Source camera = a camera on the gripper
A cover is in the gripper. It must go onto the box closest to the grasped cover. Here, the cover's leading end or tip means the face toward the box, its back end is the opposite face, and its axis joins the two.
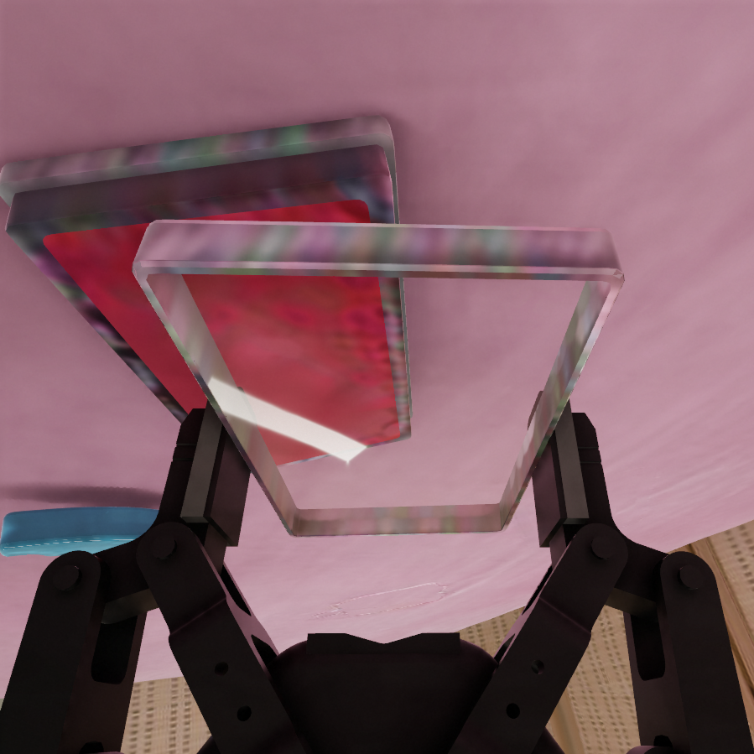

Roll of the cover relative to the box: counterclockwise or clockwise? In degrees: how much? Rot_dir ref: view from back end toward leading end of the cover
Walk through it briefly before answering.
Across its leading end, its midline runs from (246, 421) to (540, 423)
Matched to the box, that would run from (248, 425) to (541, 419)
So it's rolled about 3° clockwise
Final answer: clockwise, 3 deg
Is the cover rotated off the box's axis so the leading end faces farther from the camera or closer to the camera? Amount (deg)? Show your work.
Leading end at (394, 422)
10 mm back along its center line: (393, 455)
If it were straight, that would be at (400, 455)
The difference has a component of 0.5 px closer to the camera
At about 1.68 px/mm, that's 0.5 / 1.68 = 0.3 mm
Its back end leans asin(0.3 / 10) = 2° that way, so its leading end points farther from the camera
Final answer: farther, 2 deg
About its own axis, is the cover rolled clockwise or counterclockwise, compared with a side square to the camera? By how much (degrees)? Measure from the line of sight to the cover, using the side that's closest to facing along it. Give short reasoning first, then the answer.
Across its leading end, its midline runs from (246, 421) to (540, 423)
Square to the camera, that would run from (244, 418) to (538, 427)
So it's rolled about 3° counterclockwise
Final answer: counterclockwise, 3 deg
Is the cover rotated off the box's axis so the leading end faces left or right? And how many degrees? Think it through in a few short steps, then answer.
Leading end at (394, 422)
10 mm back along its center line: (393, 455)
If it were straight, that would be at (400, 455)
The difference has a component of 7.0 px left
At about 3.78 px/mm, that's 7.0 / 3.78 = 1.9 mm
Its back end leans asin(1.9 / 10) = 11° that way, so its leading end points right
Final answer: right, 11 deg
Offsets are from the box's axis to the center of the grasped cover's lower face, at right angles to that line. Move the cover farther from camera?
Yes
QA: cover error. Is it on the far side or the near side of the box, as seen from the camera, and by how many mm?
Near side, 7.5 mm
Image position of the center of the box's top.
(283, 375)
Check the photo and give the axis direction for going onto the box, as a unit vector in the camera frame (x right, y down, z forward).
[-0.19, -0.87, 0.46]
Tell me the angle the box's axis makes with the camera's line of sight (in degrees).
54 deg
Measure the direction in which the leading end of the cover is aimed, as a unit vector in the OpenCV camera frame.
[-0.01, -0.86, 0.51]
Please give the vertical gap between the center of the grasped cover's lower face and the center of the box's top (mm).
25.0 mm
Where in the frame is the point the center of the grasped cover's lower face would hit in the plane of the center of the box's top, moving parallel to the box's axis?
(381, 349)
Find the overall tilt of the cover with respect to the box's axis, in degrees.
11 deg
